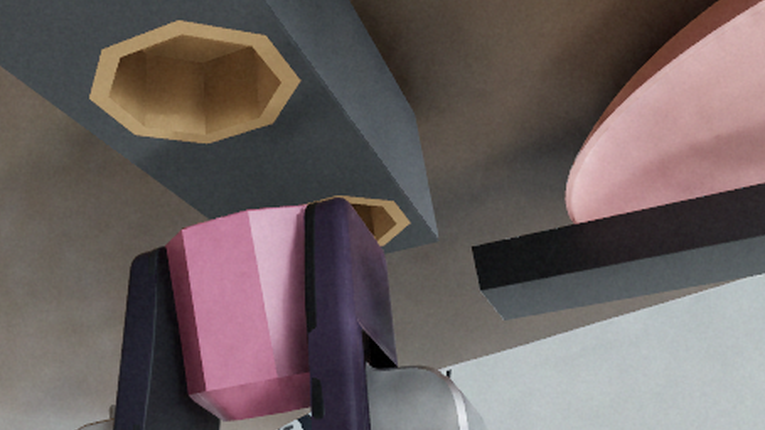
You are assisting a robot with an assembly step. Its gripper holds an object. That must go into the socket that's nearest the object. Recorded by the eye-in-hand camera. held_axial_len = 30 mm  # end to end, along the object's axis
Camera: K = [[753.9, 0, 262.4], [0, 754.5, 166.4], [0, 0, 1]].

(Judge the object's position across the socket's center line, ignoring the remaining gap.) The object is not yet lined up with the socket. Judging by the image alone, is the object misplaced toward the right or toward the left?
Toward the right

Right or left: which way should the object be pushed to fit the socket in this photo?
It should be pushed to the left.

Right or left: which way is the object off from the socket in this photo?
It's off to the right.

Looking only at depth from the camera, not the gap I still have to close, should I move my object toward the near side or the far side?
Toward the near side.

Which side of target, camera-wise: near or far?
Far.

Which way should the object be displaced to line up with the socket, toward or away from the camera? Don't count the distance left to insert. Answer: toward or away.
toward

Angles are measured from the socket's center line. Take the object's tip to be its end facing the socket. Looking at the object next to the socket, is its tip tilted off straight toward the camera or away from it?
Its tip is tilted off toward the camera.

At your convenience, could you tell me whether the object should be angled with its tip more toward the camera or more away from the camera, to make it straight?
Away

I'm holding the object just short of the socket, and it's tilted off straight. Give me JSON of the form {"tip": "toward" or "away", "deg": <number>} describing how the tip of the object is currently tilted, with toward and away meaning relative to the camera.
{"tip": "toward", "deg": 13}

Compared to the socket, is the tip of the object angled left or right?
Left.

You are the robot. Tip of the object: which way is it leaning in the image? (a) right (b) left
b
